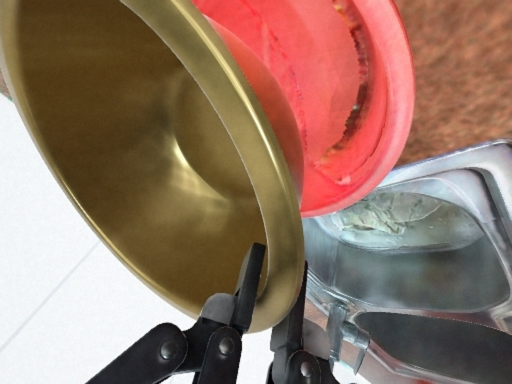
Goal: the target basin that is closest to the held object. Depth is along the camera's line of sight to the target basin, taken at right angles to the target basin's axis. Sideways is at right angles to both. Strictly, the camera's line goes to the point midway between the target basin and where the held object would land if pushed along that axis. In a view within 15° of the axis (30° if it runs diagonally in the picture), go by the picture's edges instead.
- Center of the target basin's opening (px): (238, 125)
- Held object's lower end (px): (226, 137)
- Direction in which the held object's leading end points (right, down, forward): [0.54, -0.49, 0.69]
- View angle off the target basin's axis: 43°
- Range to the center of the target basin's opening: 20.4 cm
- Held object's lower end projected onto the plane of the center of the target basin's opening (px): (237, 124)
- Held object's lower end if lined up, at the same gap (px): (228, 138)
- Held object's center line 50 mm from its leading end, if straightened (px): (191, 183)

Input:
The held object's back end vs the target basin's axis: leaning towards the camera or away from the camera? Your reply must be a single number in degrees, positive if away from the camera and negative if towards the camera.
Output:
-5

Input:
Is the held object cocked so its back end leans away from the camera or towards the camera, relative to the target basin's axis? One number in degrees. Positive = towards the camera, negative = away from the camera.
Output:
+5

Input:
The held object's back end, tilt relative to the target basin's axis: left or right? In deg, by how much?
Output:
Left, 16°
